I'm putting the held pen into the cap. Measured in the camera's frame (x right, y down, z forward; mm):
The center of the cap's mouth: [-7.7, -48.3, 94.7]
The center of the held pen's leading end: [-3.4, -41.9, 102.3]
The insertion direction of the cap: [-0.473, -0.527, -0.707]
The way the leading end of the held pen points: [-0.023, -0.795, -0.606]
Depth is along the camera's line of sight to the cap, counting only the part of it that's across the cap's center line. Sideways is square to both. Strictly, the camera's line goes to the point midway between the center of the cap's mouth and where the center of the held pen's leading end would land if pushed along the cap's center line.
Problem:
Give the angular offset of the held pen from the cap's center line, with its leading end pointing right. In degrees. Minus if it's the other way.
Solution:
30
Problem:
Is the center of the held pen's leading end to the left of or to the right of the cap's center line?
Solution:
left
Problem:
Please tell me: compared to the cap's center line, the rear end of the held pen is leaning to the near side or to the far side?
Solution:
near side
